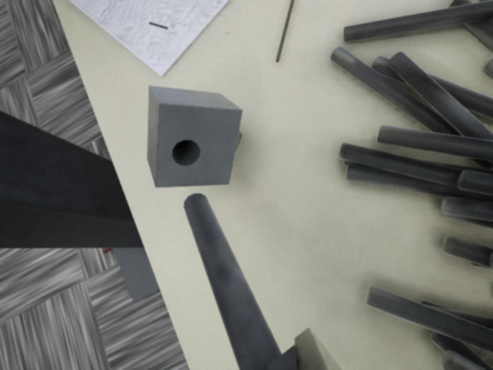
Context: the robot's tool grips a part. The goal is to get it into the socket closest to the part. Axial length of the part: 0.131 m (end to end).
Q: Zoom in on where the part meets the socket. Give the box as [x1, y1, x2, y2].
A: [140, 80, 290, 230]
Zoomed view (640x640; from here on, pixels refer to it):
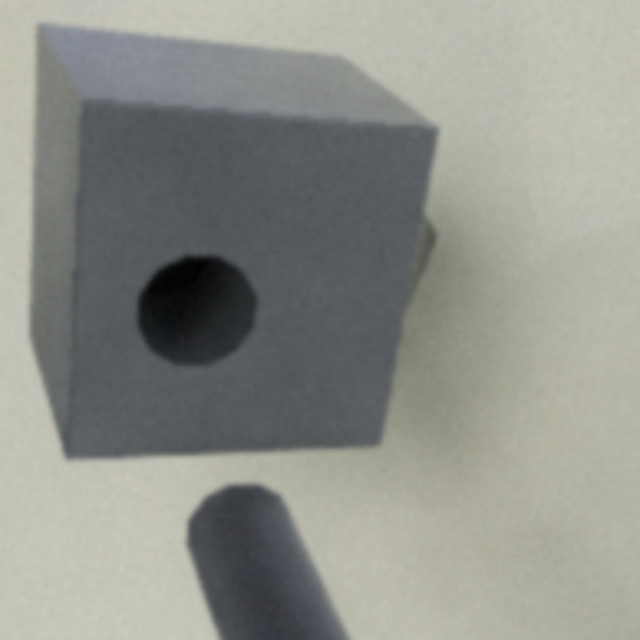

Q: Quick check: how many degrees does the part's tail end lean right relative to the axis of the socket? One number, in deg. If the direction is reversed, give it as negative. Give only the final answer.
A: -2

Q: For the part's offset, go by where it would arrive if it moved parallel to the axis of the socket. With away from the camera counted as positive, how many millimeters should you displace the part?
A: -14 mm

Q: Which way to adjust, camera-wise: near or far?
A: Near.
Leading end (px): (235, 520)
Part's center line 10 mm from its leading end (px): (258, 576)
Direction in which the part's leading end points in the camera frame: [-0.37, -0.50, 0.78]
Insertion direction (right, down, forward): [-0.40, -0.50, 0.77]
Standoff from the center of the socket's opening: 0.018 m
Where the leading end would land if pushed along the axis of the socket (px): (194, 435)
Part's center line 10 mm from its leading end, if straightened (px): (262, 575)
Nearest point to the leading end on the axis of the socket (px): (242, 388)
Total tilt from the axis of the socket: 2°
